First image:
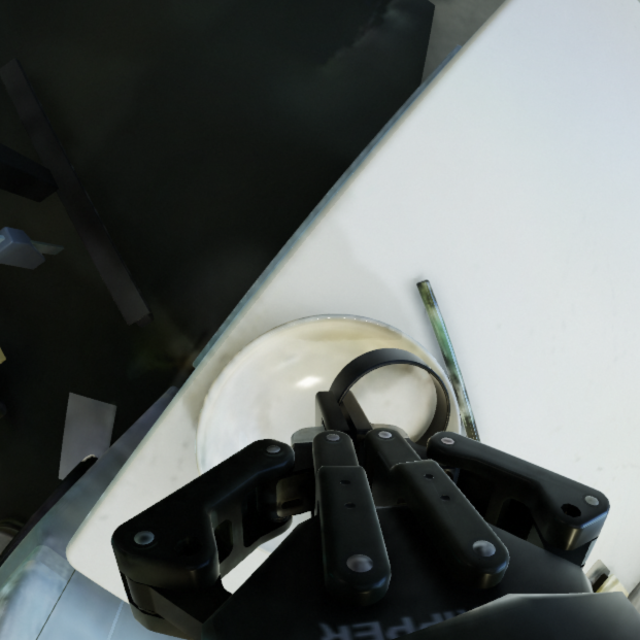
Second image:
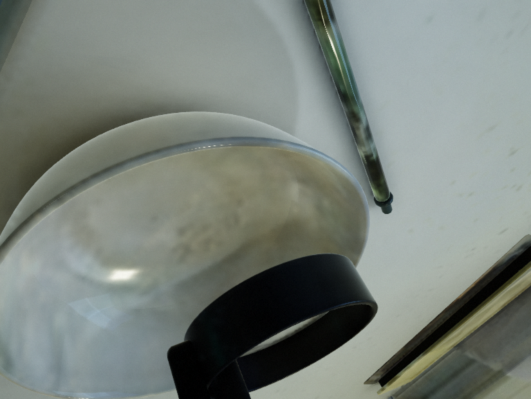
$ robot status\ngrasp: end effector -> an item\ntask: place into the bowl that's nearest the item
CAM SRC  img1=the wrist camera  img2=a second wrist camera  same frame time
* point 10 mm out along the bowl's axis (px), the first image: [336, 462]
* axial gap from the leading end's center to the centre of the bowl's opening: 33.5 mm
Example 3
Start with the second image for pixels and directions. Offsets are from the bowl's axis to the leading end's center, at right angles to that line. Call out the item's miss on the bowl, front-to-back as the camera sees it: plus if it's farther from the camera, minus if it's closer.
-32.1 mm
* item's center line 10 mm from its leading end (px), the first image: [390, 415]
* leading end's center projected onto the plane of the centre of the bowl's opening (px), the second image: [228, 221]
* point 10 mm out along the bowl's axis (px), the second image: [206, 319]
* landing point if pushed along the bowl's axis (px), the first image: [362, 386]
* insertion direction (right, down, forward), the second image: [-0.39, -0.65, 0.65]
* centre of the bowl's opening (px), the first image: [332, 454]
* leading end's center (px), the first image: [382, 404]
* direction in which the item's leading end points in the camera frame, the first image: [-0.05, -0.40, 0.91]
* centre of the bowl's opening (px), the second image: [197, 296]
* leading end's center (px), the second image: [270, 305]
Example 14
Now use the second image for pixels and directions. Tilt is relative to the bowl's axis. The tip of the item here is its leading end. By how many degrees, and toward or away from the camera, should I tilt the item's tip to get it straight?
11 degrees, away from the camera.
